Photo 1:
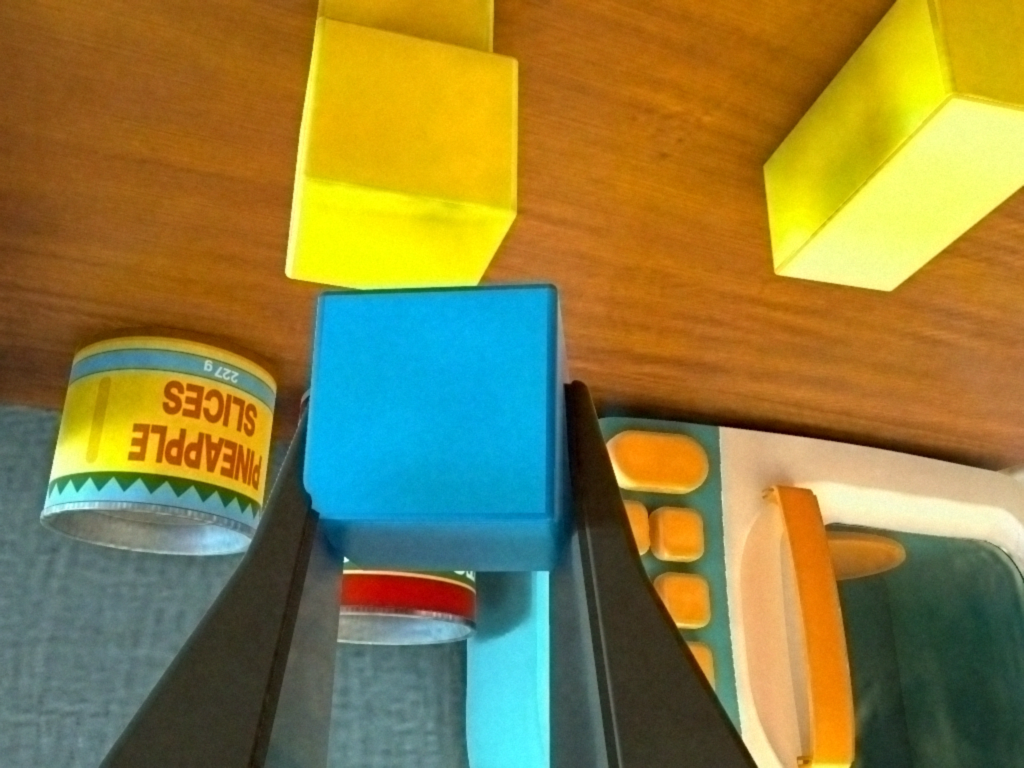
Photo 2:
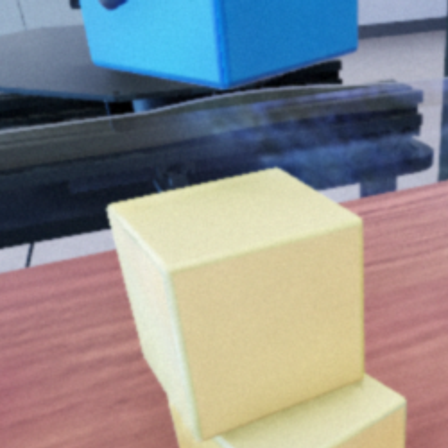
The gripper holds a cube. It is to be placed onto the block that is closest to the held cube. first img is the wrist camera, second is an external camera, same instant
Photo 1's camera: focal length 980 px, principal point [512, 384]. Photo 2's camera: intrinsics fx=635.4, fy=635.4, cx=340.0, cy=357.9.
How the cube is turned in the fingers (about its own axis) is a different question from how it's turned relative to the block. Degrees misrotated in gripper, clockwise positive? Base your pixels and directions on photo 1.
-10.0°

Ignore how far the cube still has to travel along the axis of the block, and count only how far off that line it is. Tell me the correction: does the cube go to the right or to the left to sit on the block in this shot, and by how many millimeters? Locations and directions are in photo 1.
To the left, 9 millimeters

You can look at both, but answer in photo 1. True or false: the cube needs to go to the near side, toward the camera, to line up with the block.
False

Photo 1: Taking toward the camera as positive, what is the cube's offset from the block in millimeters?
11 mm

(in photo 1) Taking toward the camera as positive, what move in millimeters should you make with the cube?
-11 mm

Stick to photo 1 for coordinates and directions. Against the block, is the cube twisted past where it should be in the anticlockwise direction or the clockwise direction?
anticlockwise

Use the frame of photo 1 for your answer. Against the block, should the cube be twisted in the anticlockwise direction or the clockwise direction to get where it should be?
clockwise

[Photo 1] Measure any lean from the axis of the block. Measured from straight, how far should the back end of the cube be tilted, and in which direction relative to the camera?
1.8°, toward the camera

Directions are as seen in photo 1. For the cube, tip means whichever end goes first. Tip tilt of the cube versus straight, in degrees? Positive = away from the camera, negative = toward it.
-1.8°

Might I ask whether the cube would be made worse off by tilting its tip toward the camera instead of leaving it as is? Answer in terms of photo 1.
Yes
